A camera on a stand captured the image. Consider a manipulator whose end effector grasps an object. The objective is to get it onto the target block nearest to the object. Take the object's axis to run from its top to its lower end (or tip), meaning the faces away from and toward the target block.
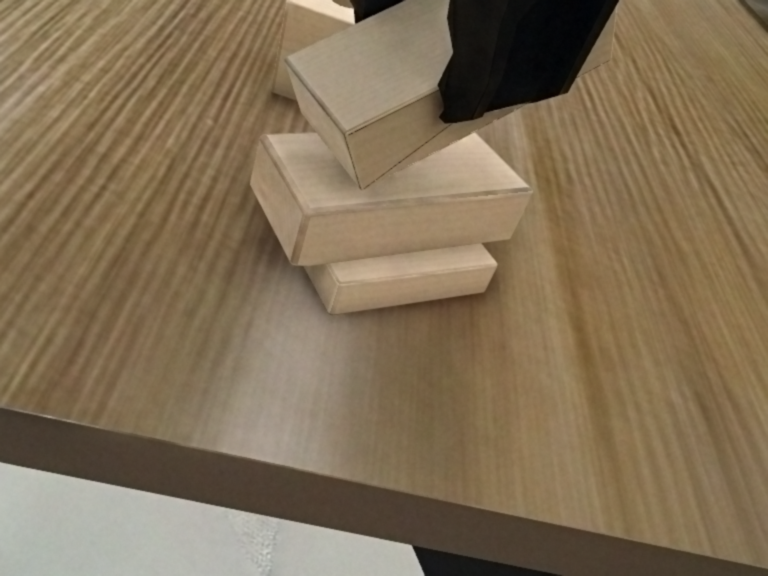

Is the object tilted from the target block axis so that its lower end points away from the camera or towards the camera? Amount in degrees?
Away, 19 degrees

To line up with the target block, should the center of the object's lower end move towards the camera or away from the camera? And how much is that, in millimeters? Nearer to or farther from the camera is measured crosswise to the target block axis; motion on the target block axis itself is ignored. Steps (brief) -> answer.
Lower end at (453, 88), target block at (401, 162)
Gap along the axis ≈ 20.0 mm
Pushed straight on, it lands at (425, 166)
Its miss has a component of 3.9 px away from the camera
Scale that way ≈ 2.17 px/mm
Offset = 3.9 / 2.17 = 1.8 mm
Answer: Towards, 1.8 mm

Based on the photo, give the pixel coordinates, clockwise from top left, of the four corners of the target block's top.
(254, 131), (471, 123), (536, 190), (308, 213)

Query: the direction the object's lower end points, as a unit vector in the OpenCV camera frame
[0.16, 0.56, 0.81]

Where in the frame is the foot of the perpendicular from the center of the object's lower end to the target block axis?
(427, 83)
